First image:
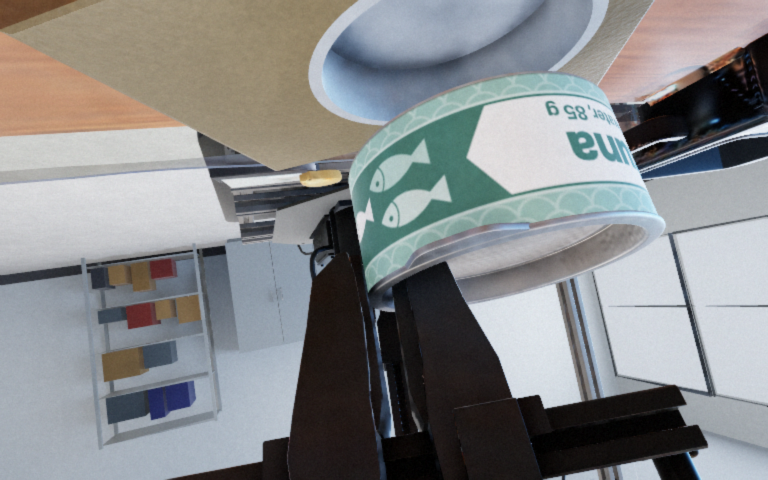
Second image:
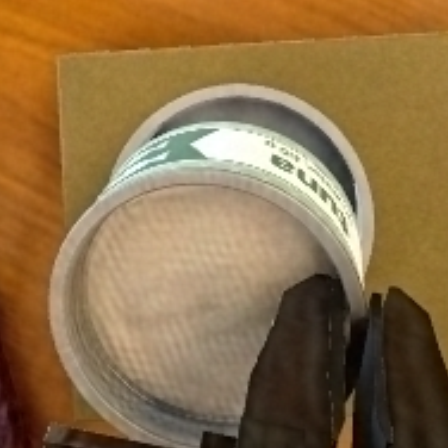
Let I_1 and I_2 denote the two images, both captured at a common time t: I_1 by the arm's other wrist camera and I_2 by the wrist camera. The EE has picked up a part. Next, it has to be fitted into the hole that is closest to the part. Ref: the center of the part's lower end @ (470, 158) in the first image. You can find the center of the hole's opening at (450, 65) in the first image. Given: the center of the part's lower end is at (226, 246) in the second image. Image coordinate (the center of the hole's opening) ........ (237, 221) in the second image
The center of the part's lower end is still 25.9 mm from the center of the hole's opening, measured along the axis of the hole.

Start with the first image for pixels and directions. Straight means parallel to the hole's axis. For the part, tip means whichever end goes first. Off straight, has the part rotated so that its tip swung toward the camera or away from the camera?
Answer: Away from the camera

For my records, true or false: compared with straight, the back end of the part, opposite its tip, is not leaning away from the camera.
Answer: True

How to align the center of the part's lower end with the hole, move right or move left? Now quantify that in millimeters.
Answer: Left, 0.4 mm

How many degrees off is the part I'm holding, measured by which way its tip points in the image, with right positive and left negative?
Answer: -4°
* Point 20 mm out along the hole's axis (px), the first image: (464, 137)
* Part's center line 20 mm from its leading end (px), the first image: (492, 229)
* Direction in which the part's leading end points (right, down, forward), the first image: [-0.19, -0.92, 0.33]
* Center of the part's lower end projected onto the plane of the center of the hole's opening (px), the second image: (236, 220)
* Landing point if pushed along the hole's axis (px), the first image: (451, 65)

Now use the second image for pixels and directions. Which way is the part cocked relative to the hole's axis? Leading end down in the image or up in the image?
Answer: Up

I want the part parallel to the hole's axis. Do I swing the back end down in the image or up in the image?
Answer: Up

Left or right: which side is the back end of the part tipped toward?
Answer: Left

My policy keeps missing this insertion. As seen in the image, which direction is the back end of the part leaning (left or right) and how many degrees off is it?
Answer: Left, 3 degrees
